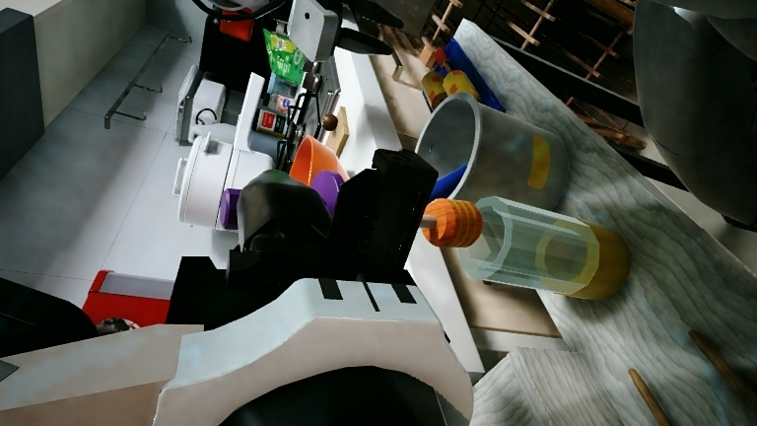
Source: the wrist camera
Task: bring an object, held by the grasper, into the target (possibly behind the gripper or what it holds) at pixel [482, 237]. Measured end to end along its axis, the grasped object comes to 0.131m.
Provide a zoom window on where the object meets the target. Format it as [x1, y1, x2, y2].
[380, 150, 530, 300]
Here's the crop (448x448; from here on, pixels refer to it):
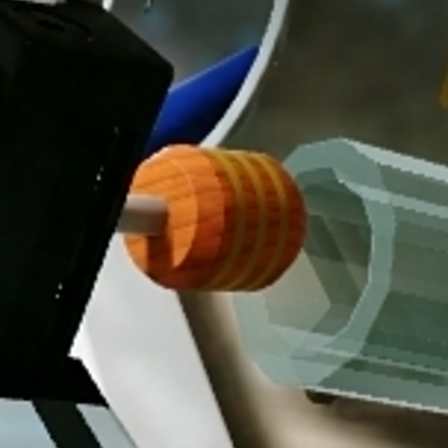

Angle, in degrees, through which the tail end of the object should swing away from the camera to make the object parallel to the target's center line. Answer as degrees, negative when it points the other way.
10

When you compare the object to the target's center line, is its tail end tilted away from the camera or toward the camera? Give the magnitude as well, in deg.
Toward, 10 deg

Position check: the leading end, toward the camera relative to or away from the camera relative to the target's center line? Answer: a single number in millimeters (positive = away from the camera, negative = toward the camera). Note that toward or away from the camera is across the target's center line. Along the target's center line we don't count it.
6

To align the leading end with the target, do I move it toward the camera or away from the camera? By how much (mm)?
Toward, 6 mm

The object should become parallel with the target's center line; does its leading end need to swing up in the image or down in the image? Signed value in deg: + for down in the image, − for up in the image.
7

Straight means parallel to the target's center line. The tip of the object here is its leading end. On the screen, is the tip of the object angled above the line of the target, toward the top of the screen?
Yes

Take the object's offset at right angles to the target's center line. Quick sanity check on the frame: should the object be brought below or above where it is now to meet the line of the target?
Below

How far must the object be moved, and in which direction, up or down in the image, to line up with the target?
5 mm down
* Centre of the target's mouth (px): [306, 261]
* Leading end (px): [265, 223]
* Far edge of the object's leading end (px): [224, 215]
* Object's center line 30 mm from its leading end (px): [138, 215]
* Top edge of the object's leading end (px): [273, 163]
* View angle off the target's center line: 53 deg
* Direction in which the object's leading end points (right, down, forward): [0.86, 0.06, 0.51]
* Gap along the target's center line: 6 mm
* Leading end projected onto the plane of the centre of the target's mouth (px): [293, 230]
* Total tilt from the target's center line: 12 deg
